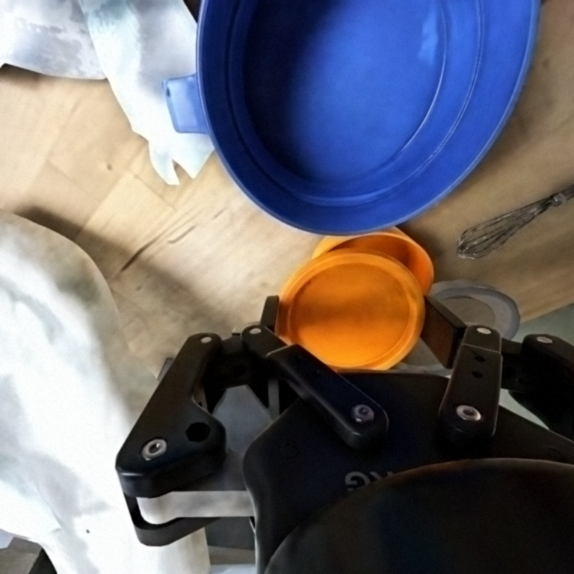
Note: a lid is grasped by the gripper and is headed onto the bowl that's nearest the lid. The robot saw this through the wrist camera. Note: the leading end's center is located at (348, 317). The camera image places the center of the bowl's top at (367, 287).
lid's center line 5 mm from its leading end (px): (350, 321)
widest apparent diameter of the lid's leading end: 148 px
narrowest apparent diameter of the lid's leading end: 125 px
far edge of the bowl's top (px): (375, 329)
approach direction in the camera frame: [0.04, -0.62, 0.78]
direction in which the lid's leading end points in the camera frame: [0.03, -0.39, 0.92]
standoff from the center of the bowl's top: 23.2 mm
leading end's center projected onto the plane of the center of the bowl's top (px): (343, 290)
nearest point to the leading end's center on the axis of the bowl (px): (374, 314)
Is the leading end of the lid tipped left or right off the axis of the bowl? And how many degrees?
left, 6 degrees
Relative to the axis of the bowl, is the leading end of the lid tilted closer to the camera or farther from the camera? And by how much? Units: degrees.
farther, 15 degrees
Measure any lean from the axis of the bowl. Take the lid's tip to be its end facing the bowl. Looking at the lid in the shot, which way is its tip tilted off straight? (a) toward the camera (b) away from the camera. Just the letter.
b
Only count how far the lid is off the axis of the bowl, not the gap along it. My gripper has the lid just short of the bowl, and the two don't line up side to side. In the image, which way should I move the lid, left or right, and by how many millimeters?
Right, 13.7 mm
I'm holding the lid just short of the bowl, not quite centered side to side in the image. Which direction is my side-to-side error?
Leftward.
